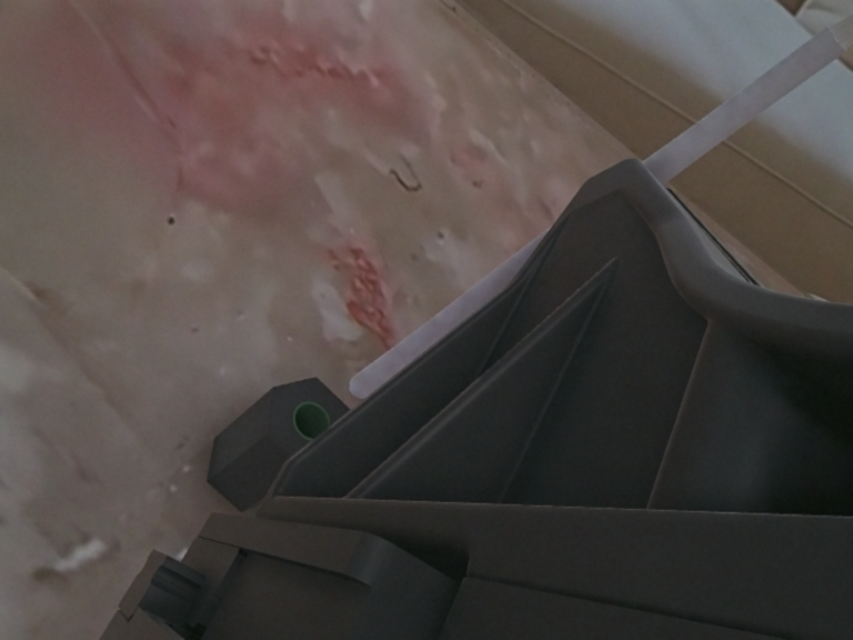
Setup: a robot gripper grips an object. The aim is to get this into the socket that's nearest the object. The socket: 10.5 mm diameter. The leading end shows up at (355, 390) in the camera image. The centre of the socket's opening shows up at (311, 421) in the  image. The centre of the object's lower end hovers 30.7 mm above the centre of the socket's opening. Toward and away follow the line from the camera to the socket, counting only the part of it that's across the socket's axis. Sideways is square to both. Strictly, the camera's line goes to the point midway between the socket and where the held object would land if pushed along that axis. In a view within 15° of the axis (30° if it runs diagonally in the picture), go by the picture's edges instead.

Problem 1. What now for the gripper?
Shift the object 5.3 mm farther from the camera. Then push it straight in.
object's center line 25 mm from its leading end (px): (412, 349)
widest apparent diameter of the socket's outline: 37 px
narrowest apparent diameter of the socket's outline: 31 px
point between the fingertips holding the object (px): (629, 183)
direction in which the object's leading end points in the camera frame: [-0.59, 0.44, 0.68]
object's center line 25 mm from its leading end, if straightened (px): (411, 349)
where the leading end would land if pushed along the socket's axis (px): (299, 431)
